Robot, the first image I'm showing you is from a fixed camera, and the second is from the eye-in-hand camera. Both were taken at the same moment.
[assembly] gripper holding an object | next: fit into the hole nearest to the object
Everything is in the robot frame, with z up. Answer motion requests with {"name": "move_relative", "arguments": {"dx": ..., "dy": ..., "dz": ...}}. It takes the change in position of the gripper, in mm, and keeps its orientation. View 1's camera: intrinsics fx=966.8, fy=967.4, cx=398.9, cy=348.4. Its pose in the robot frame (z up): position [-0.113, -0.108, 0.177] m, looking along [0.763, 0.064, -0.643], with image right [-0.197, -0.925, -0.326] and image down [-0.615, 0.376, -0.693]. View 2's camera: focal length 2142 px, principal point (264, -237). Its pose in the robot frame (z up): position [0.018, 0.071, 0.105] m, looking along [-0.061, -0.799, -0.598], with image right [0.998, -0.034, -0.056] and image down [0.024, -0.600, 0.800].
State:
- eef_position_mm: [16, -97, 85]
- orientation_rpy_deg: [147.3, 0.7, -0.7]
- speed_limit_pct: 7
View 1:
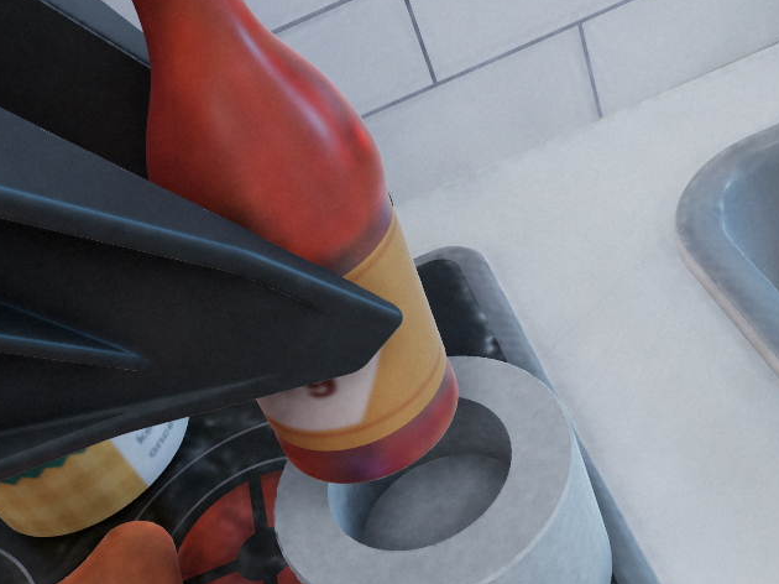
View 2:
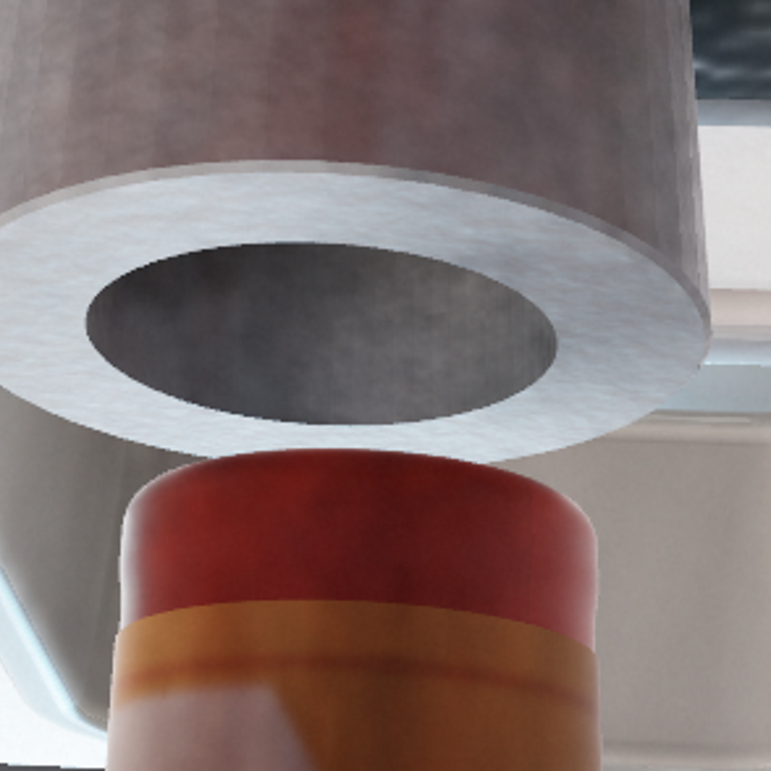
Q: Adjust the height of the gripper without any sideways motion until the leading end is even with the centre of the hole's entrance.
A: {"name": "move_relative", "arguments": {"dx": 0, "dy": 0, "dz": -14}}
